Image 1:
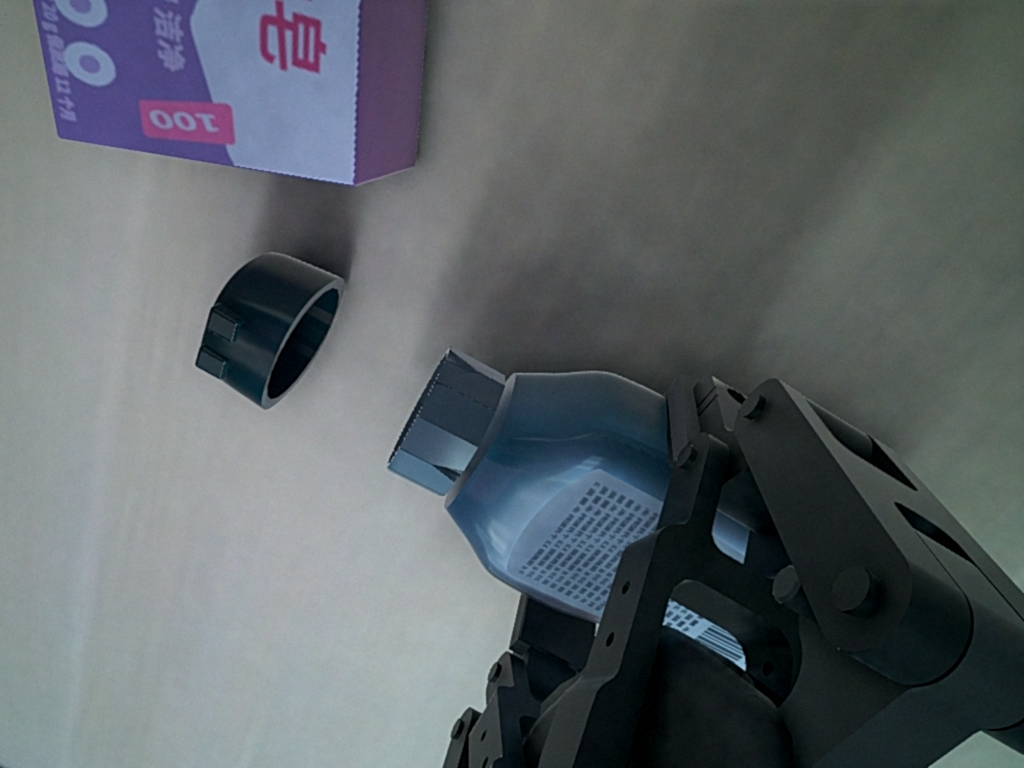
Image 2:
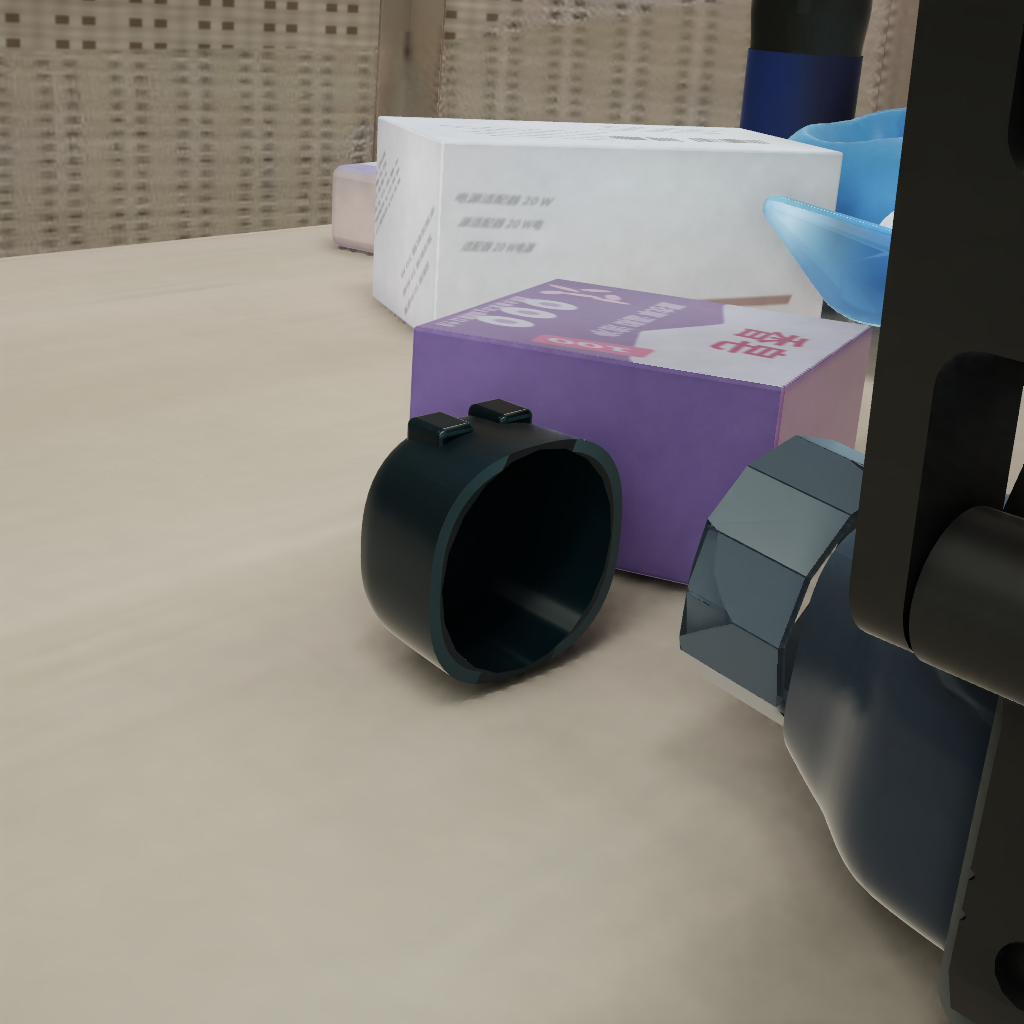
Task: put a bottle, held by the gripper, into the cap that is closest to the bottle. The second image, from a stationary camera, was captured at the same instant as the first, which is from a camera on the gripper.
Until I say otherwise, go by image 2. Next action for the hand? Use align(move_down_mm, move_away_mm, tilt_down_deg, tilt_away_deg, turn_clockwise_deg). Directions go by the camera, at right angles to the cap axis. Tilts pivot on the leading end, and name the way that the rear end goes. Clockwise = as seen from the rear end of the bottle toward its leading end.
align(13.2, -1.4, -5, -1, 0)
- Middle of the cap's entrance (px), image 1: (304, 343)
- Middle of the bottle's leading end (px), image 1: (417, 407)
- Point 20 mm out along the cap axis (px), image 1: (369, 379)
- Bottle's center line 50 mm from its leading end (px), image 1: (583, 495)
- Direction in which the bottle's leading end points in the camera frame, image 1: [-0.86, -0.48, -0.16]
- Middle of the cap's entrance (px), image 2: (531, 561)
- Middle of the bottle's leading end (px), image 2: (767, 558)
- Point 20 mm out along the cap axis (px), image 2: (633, 608)
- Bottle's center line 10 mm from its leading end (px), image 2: (828, 590)
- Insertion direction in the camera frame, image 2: [-0.69, -0.30, 0.65]
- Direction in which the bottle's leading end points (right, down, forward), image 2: [-0.66, -0.38, 0.64]
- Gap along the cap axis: 35 mm
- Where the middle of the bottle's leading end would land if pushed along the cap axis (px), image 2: (572, 481)
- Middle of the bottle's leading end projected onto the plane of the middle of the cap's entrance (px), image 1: (292, 337)
